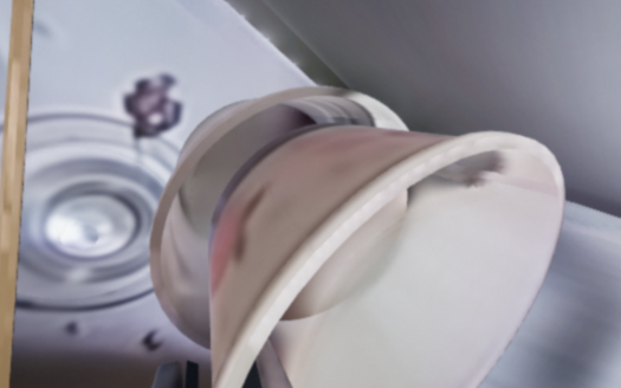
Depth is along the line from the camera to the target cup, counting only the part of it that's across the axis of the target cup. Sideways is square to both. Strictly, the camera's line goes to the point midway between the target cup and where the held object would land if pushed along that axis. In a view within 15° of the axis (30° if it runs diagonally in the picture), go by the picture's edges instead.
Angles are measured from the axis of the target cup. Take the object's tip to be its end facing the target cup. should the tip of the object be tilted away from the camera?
yes
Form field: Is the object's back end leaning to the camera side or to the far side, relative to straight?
The back end leans 2° to the far side.
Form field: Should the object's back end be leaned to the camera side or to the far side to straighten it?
The back end should be leaned 2° to the camera side.
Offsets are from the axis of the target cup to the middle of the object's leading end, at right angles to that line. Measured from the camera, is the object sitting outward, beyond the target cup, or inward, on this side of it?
Inward
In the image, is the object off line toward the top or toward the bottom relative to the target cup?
Toward the top
